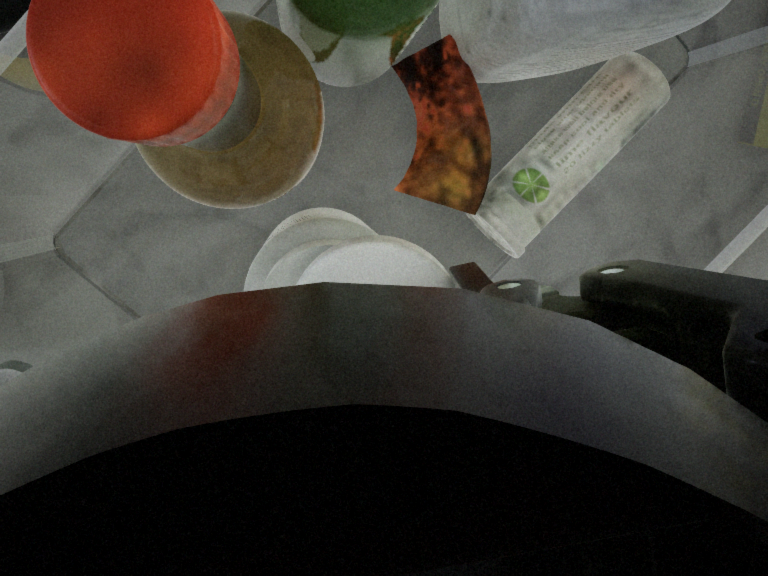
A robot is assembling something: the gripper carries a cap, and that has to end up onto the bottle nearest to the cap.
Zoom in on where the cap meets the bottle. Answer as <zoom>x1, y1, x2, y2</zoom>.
<zoom>180, 140, 560, 520</zoom>
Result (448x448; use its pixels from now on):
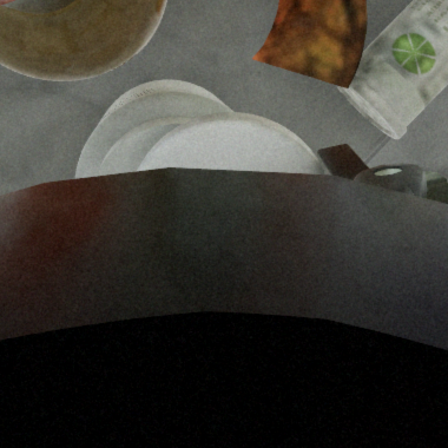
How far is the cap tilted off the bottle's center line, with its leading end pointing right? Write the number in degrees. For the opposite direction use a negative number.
6
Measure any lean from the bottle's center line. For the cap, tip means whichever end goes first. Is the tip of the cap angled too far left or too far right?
Too far right
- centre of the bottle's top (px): (176, 210)
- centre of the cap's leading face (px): (230, 212)
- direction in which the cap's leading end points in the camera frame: [0.00, -0.19, 0.98]
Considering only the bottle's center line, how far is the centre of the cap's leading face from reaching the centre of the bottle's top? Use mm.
Can't tell exactly when looking along the axis: roughly 0 to 17 mm. A side view would help.
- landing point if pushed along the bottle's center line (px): (229, 209)
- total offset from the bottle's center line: 12 mm
